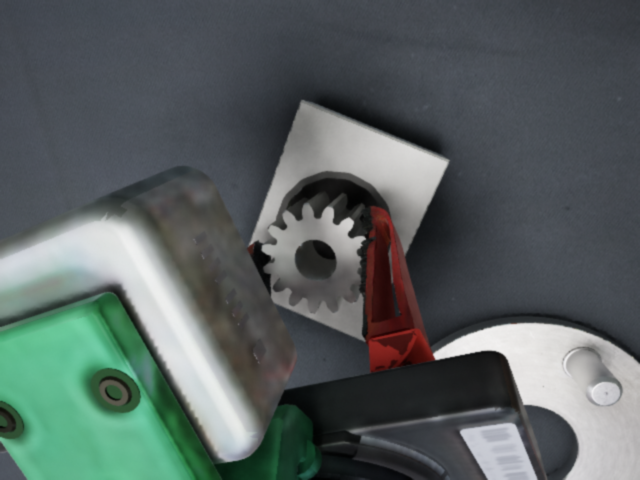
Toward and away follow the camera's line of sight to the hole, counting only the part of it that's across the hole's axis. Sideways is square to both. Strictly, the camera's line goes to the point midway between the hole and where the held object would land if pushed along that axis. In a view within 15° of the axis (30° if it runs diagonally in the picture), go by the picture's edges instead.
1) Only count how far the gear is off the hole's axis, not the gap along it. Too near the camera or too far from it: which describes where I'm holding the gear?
Too far from it.
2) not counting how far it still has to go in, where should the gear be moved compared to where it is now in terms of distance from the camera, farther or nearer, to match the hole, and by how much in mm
nearer, 3.7 mm
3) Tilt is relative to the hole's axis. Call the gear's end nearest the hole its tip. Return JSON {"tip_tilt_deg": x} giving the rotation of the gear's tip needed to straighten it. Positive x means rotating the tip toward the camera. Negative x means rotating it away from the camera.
{"tip_tilt_deg": -4}
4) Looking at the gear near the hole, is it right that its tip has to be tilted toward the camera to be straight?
No
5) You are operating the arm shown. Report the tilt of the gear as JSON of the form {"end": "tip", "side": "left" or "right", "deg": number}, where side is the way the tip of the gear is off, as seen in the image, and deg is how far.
{"end": "tip", "side": "right", "deg": 5}
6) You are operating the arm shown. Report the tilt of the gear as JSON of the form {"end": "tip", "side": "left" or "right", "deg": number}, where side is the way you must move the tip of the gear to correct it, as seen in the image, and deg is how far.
{"end": "tip", "side": "left", "deg": 5}
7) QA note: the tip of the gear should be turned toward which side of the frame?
Left
